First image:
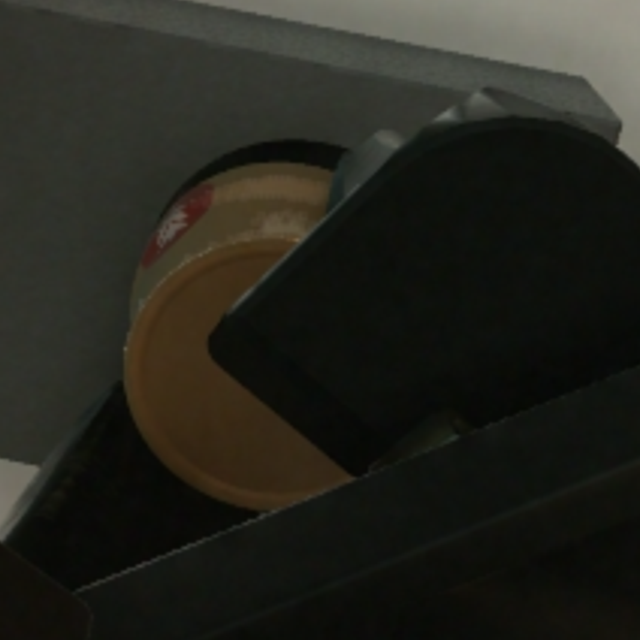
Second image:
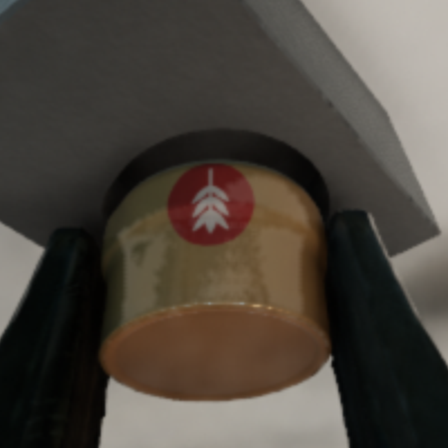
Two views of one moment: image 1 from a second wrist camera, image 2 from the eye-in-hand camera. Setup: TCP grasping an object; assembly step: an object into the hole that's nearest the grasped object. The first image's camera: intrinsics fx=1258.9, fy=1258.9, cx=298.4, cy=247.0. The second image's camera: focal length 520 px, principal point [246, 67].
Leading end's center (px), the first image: [286, 302]
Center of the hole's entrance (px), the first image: [300, 300]
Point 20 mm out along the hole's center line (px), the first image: [283, 357]
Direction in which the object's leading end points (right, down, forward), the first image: [0.05, -0.34, 0.94]
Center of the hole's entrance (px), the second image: [218, 215]
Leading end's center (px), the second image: [216, 227]
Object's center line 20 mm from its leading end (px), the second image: [216, 350]
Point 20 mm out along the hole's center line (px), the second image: [220, 324]
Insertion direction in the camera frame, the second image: [-0.06, -0.56, 0.83]
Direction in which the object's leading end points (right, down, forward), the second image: [-0.05, -0.63, 0.77]
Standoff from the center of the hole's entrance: 4 mm
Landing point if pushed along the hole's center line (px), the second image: [216, 209]
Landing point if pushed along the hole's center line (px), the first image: [290, 292]
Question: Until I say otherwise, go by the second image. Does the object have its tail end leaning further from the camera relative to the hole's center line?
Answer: Yes
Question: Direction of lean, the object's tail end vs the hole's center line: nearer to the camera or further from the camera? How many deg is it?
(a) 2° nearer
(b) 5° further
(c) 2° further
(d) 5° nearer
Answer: b
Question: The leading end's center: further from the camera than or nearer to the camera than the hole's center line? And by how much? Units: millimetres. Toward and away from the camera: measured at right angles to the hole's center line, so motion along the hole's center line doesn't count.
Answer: Nearer, 2 mm
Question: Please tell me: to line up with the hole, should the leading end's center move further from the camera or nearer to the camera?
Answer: Further
